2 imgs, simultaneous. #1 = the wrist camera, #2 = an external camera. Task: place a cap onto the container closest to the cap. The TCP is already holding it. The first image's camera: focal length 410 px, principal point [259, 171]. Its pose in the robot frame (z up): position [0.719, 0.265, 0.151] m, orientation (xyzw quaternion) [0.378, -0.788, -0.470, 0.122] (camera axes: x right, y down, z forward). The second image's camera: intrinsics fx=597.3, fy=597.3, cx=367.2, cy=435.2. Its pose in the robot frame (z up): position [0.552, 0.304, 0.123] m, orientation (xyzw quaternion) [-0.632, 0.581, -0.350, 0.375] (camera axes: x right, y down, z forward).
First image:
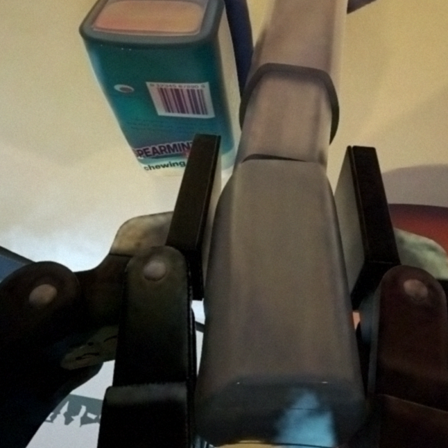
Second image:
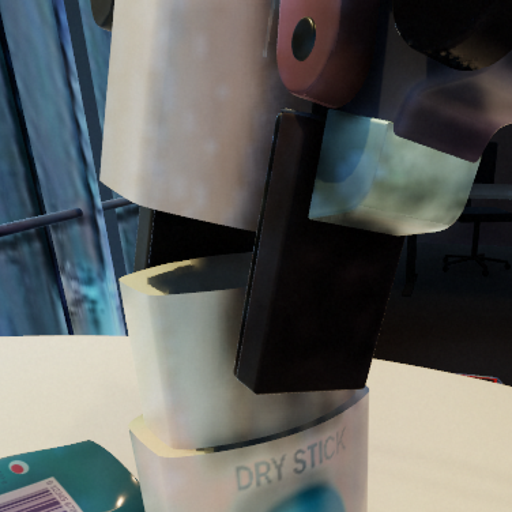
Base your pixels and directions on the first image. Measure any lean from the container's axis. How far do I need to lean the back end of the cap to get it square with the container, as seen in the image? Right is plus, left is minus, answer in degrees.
-8.0°
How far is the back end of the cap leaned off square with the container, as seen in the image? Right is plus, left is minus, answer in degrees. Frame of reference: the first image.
8.0°
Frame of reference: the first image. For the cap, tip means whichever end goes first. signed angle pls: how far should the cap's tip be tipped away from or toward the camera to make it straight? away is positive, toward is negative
-13.5°
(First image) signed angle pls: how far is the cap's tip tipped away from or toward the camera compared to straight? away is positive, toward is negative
+13.5°
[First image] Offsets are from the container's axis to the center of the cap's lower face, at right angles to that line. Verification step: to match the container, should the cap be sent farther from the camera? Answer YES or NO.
YES
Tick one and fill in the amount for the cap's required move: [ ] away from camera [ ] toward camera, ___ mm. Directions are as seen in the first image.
Away from camera, 2.0 mm
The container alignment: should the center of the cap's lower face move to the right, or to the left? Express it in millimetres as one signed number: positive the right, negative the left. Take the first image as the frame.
-0.5
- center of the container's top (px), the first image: [275, 200]
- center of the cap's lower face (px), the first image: [273, 227]
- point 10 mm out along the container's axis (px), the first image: [270, 236]
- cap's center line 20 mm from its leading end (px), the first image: [275, 303]
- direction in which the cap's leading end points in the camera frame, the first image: [0.01, -0.70, 0.71]
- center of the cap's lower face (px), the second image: [253, 215]
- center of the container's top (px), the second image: [245, 267]
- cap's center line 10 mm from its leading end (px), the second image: [265, 151]
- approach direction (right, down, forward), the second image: [-0.01, 0.88, 0.47]
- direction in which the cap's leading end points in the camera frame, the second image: [-0.27, 0.86, 0.42]
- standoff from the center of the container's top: 8.4 mm
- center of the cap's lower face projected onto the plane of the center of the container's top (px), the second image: [257, 266]
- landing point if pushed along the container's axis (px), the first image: [278, 197]
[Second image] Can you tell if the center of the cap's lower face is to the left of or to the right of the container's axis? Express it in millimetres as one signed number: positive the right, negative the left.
2.0
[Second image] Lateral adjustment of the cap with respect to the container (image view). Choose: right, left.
Left
